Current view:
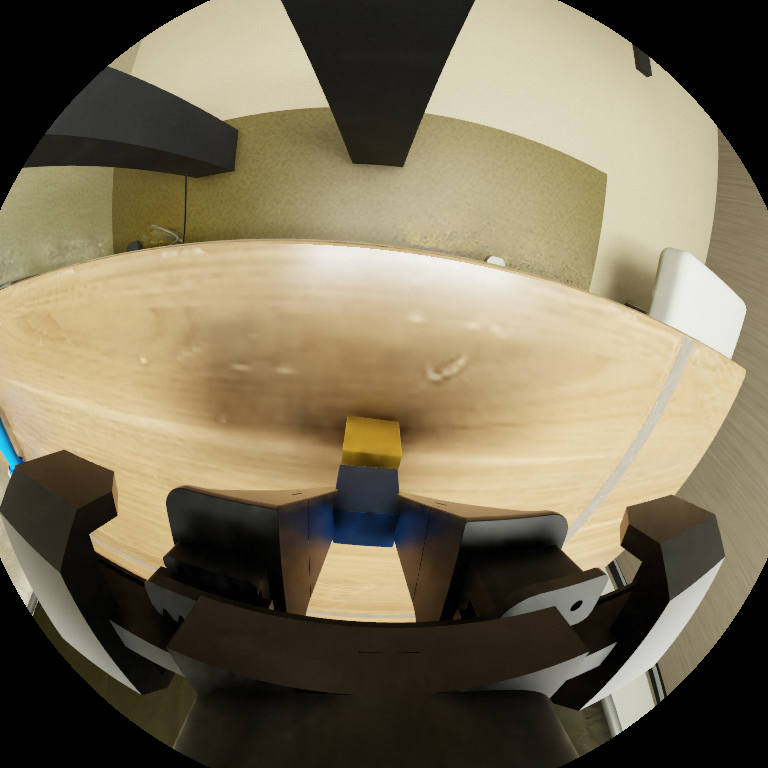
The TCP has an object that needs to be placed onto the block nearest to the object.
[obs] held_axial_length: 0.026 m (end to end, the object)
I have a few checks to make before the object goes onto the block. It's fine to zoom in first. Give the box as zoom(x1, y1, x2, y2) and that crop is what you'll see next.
zoom(280, 430, 430, 580)
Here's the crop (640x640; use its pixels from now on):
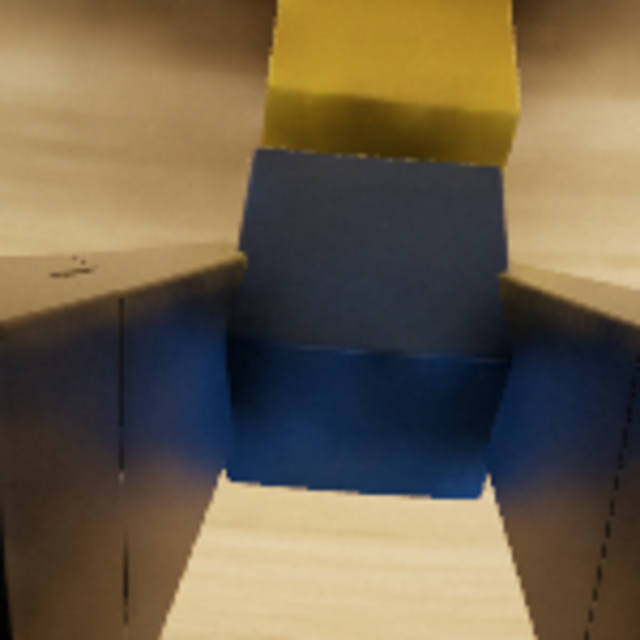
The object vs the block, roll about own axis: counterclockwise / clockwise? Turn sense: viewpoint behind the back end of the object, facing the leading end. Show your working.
Across its leading end, its midline runs from (251, 225) to (488, 244)
Matched to the block, that would run from (251, 220) to (487, 248)
So it's rolled about 3° counterclockwise
Final answer: counterclockwise
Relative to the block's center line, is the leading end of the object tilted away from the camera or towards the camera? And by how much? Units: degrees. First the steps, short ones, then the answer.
If it were straight, the object would be seen about 49° from end-on
It's seen about 45° from end-on
Its back end leans 49 - 45 = 4° towards the camera, so its leading end points away from the camera
Final answer: 4° away
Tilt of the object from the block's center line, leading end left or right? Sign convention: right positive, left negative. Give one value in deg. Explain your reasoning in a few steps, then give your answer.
Leading end at (370, 236)
20 mm back along its center line: (363, 381)
If it were straight, that would be at (365, 389)
The difference has a component of 2.1 px left
At about 10.49 px/mm, that's 2.1 / 10.49 = 0.2 mm
Its back end leans asin(0.2 / 20) = 1° that way, so its leading end points right
Final answer: 1
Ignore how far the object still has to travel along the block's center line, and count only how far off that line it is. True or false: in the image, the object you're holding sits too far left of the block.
True
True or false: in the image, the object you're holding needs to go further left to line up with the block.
False
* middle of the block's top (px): (378, 187)
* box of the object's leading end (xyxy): [250, 142, 504, 316]
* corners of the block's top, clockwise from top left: (265, 84), (524, 114), (477, 274), (249, 249)
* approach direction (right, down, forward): [-0.02, -0.49, 0.87]
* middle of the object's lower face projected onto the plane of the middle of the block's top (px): (372, 185)
